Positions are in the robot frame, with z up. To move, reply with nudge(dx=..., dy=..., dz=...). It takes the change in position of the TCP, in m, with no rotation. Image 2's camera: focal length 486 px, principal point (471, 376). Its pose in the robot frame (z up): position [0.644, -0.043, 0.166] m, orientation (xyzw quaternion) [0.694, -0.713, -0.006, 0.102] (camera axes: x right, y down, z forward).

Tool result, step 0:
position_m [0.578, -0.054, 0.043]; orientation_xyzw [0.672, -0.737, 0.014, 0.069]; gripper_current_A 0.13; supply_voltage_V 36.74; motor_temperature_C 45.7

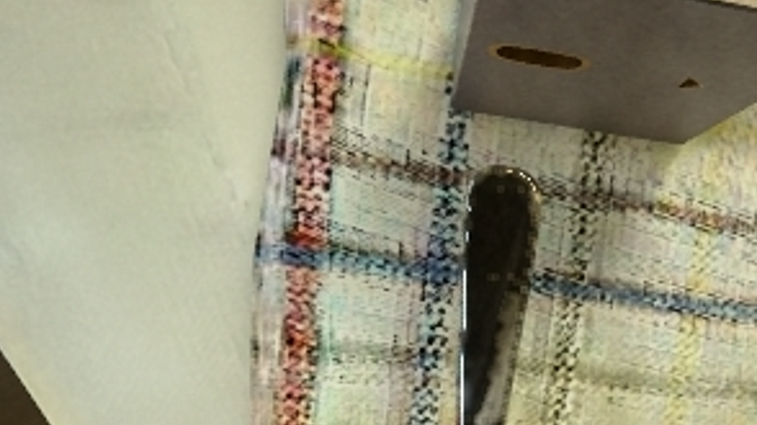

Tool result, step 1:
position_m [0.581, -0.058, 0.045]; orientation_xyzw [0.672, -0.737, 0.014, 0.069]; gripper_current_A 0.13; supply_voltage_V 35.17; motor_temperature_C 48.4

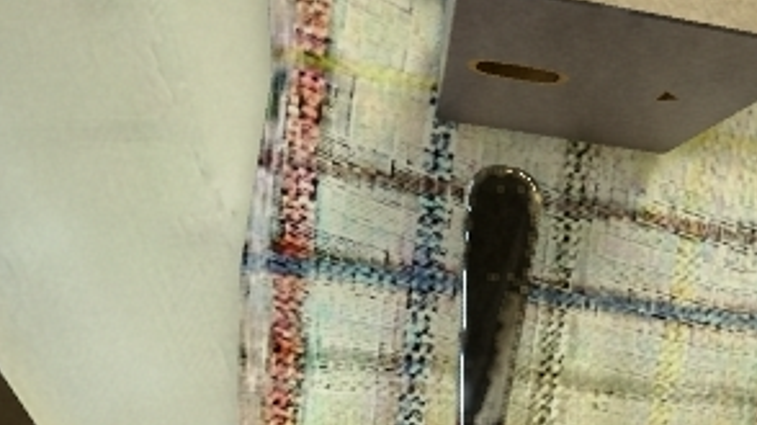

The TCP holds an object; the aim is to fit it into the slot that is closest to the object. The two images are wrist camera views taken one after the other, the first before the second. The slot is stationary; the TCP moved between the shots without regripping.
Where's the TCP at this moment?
[0.581, -0.058, 0.045]
